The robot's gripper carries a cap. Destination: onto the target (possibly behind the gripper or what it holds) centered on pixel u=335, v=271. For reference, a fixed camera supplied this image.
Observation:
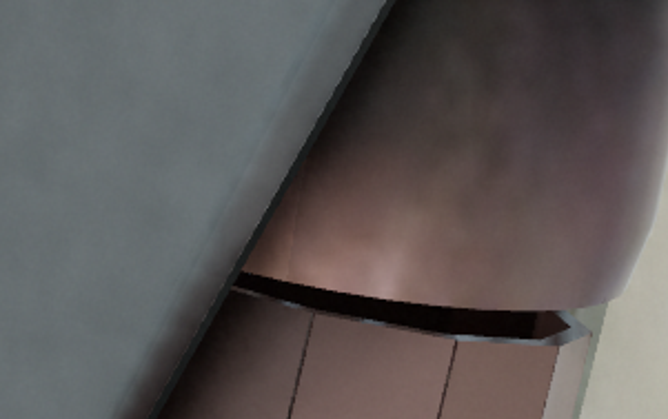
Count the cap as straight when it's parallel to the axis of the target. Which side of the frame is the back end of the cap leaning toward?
Left
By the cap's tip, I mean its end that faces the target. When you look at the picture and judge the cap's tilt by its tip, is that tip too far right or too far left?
The tip is too far right.
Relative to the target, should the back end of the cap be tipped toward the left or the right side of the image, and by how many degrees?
Toward the right side, 2 degrees
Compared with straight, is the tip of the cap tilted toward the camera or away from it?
The tip is tilted 3° away from the camera.
